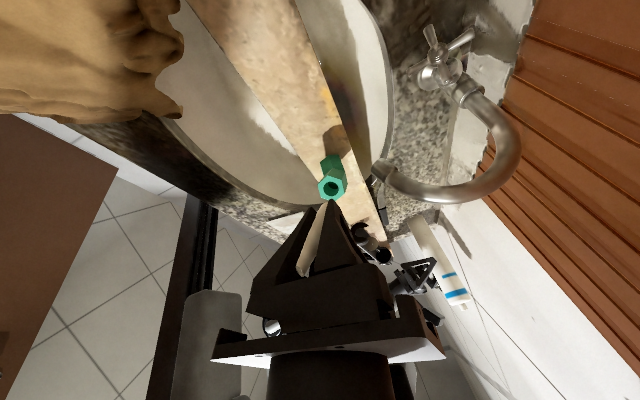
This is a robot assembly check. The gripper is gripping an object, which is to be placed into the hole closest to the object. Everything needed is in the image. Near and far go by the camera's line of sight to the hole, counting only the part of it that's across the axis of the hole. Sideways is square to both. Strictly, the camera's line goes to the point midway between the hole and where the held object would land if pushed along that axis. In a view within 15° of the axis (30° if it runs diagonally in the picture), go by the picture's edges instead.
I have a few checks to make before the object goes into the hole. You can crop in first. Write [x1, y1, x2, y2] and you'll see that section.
[270, 150, 380, 260]
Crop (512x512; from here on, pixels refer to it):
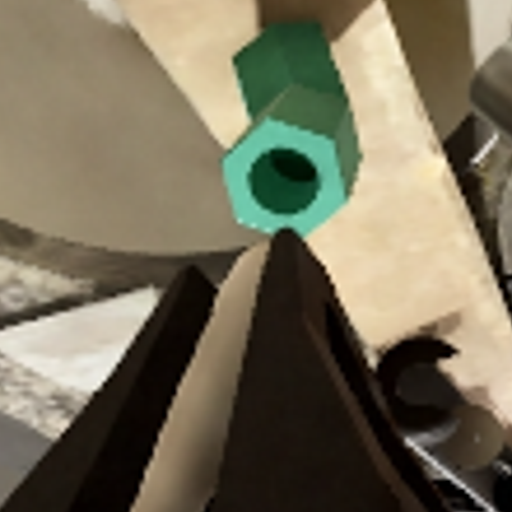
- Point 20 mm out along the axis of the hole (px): (269, 207)
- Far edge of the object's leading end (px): (258, 319)
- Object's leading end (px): (275, 284)
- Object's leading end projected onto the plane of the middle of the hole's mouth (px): (323, 174)
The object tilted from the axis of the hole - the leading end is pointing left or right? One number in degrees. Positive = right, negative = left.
1
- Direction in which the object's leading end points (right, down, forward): [0.23, -0.34, 0.91]
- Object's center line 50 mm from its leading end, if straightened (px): (213, 427)
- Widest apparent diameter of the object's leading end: 89 px
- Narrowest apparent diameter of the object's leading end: 80 px
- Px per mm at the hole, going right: 3.9
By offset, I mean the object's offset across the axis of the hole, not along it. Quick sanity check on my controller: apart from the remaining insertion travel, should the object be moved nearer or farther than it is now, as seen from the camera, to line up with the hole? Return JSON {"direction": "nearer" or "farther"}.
{"direction": "farther"}
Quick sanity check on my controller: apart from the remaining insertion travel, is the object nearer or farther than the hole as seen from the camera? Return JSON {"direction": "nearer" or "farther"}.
{"direction": "nearer"}
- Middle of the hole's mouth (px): (283, 182)
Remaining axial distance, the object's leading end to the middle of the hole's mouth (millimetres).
Unclear at this size: probably 63 to 88 mm. A closer look would settle it.
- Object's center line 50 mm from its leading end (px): (207, 422)
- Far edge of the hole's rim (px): (269, 212)
